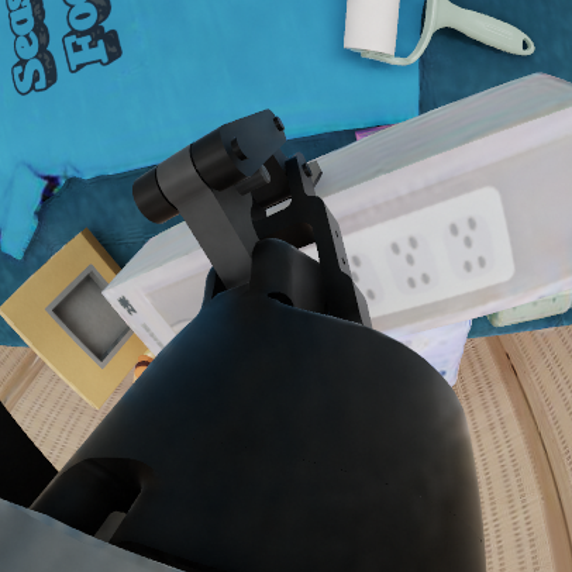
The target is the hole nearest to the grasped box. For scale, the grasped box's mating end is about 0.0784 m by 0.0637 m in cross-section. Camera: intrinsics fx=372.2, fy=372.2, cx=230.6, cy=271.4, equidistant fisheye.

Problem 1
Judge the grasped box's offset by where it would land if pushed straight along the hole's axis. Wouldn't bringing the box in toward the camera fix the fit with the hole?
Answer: No
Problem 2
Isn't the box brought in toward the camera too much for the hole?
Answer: Yes
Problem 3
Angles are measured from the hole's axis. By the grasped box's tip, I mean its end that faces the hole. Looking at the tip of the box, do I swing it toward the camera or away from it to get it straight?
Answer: Away
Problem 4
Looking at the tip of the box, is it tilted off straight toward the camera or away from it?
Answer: Toward
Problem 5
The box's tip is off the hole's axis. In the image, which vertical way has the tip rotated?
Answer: Down
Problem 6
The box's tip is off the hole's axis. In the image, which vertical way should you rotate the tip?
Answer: Up
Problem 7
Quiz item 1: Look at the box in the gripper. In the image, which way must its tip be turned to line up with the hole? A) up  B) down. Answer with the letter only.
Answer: A
